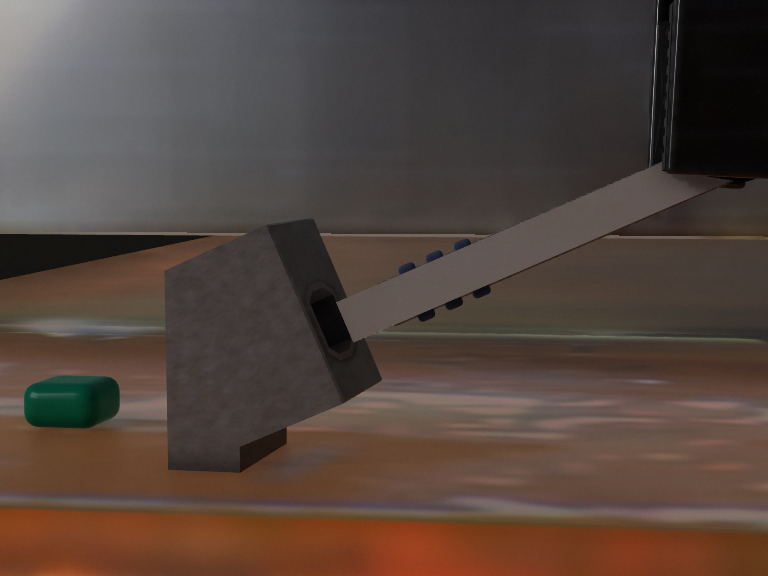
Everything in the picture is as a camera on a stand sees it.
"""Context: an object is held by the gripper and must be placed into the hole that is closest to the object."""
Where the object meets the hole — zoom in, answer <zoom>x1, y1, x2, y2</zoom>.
<zoom>260, 100, 610, 450</zoom>
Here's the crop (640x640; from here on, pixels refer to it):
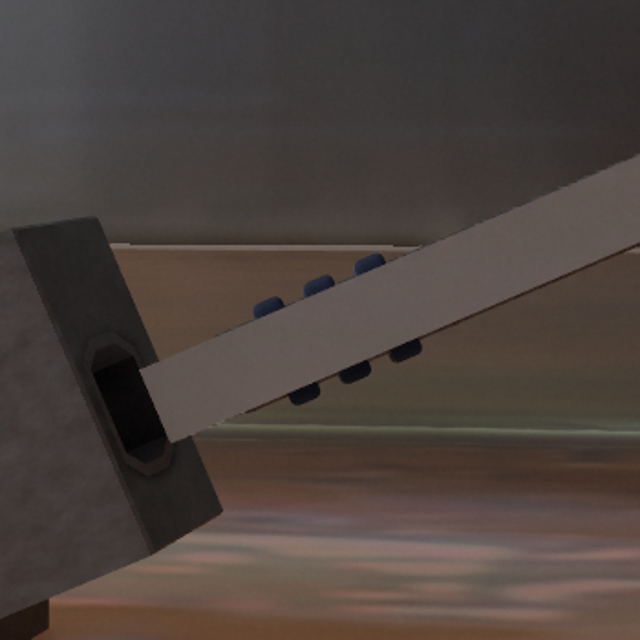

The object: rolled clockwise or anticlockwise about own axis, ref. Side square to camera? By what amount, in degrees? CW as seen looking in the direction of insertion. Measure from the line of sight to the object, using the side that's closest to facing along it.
clockwise, 1.1°

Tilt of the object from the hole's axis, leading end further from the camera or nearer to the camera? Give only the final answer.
nearer

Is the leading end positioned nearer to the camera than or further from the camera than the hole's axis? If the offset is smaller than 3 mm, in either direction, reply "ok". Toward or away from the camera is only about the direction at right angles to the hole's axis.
ok

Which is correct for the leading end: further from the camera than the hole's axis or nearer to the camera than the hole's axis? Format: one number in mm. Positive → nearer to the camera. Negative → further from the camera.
+0.5

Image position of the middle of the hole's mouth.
(129, 402)

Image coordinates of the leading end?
(157, 407)

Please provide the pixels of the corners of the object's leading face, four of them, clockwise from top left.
(139, 369), (144, 372), (174, 442), (170, 443)

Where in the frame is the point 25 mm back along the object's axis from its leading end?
(336, 330)

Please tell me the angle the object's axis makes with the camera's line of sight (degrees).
88.3°

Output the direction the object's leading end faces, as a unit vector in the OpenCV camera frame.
[-0.92, 0.39, 0.00]

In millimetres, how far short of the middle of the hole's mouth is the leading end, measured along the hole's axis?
3.3 mm

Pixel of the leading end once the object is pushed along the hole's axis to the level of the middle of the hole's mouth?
(134, 416)
